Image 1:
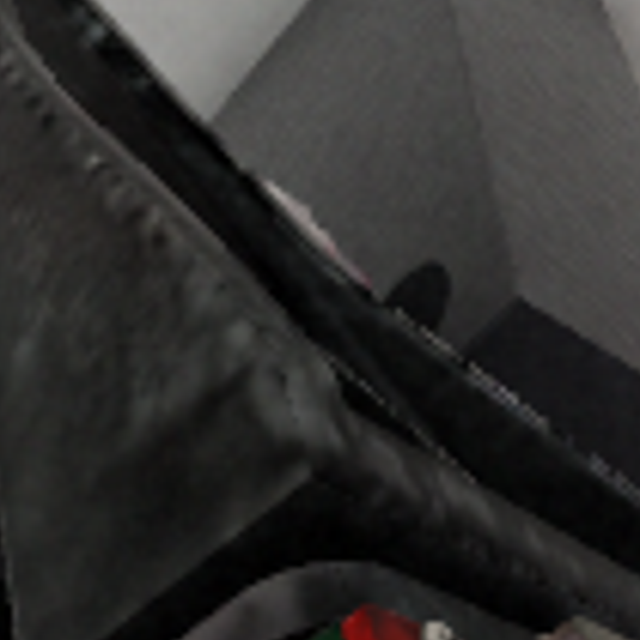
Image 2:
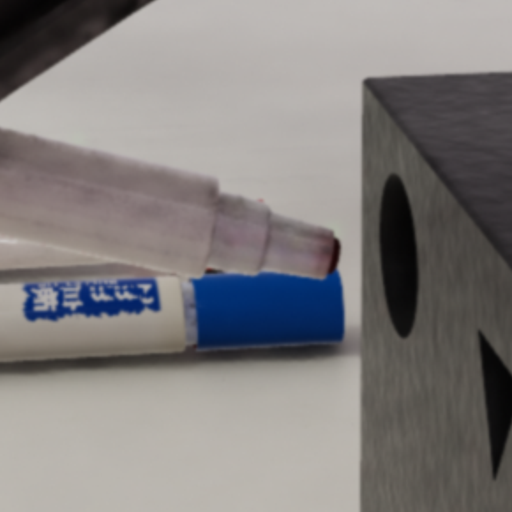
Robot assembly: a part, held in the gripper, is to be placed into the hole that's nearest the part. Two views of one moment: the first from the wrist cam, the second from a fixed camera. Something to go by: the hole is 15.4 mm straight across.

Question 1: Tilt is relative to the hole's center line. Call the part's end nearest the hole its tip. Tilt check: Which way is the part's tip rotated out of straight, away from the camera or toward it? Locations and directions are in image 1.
The tip is rotated 16° away from the camera.
